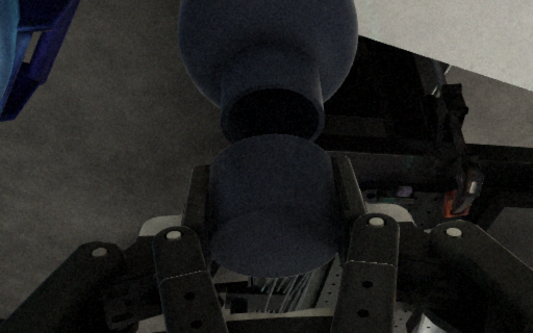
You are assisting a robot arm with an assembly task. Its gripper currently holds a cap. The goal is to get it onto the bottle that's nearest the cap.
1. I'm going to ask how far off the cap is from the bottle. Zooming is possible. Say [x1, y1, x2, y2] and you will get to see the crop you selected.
[160, 20, 440, 300]
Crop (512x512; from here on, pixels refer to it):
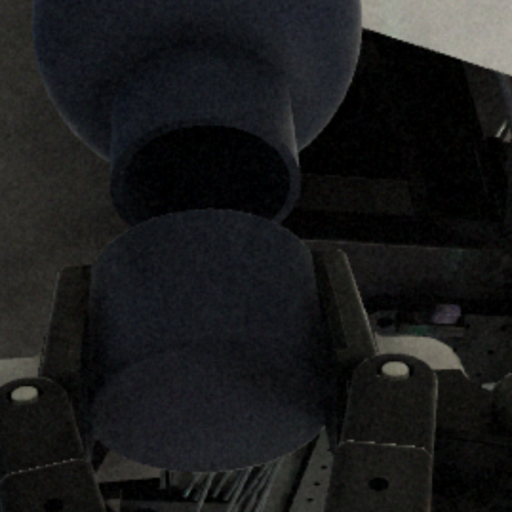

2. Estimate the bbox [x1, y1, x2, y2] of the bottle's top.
[109, 116, 299, 251]

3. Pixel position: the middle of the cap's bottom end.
[202, 283]

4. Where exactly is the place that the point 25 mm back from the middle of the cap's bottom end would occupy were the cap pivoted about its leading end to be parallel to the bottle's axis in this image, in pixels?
[207, 397]

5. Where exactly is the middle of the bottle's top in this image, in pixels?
[205, 188]

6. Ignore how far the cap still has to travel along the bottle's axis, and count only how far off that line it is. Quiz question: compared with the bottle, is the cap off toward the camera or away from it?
Away from it

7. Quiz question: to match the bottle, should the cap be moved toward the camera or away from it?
Toward it

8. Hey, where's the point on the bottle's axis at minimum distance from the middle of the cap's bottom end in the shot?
[209, 259]

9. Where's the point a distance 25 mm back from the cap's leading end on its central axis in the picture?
[210, 398]

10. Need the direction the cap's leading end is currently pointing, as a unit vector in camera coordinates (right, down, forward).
[-0.05, -0.77, 0.63]

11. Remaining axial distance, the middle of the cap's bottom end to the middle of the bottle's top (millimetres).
17.8 mm

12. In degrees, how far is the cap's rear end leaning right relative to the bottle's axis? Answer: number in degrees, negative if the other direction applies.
1

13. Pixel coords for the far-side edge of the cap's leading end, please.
[206, 349]

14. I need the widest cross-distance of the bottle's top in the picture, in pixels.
191 px

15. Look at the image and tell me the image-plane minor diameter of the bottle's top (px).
134 px

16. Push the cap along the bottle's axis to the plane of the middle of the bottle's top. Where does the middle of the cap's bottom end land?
[199, 213]

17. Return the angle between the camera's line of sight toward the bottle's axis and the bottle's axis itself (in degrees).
46°

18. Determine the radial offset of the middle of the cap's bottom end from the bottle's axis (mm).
6.9 mm
